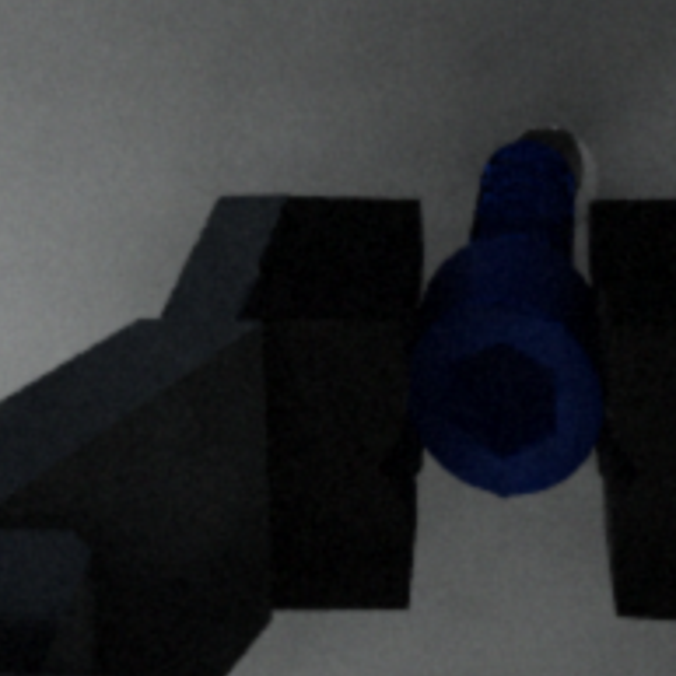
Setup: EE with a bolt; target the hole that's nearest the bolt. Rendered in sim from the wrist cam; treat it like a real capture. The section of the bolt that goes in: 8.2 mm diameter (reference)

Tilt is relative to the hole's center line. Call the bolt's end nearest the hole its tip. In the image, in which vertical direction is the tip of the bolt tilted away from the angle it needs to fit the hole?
Up
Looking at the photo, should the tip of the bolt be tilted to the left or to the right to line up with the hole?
To the left.
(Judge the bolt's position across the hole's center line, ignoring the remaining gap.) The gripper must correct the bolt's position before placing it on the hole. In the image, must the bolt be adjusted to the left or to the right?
To the right
